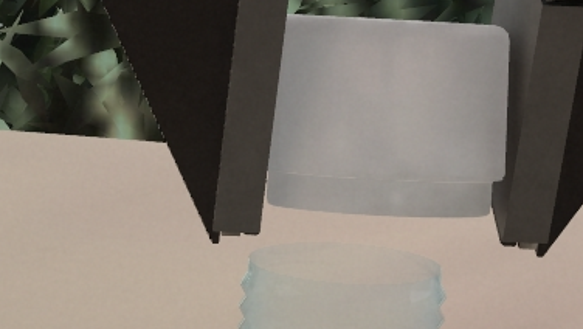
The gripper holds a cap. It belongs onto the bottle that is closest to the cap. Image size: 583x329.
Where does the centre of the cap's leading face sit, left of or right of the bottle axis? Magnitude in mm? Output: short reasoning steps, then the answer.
Leading end at (378, 209), bottle at (344, 278)
Gap along the axis ≈ 9.4 mm
Pushed straight on, it lands at (373, 280)
Its miss has a component of 29.8 px right
Scale that way ≈ 7.69 px/mm
Offset = 29.8 / 7.69 = 3.9 mm
=> 3.9 mm right
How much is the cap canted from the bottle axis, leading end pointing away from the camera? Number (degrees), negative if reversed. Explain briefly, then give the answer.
If it were straight, the cap would be seen about 79° from end-on
It's seen about 87° from end-on
Its top leans 87 - 79 = 8° away from the camera, so its leading end points towards the camera
=> -8
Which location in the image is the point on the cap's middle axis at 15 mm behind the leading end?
(384, 93)
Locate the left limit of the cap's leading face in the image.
(266, 203)
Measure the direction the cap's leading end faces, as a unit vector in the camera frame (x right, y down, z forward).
[-0.05, 1.00, 0.05]
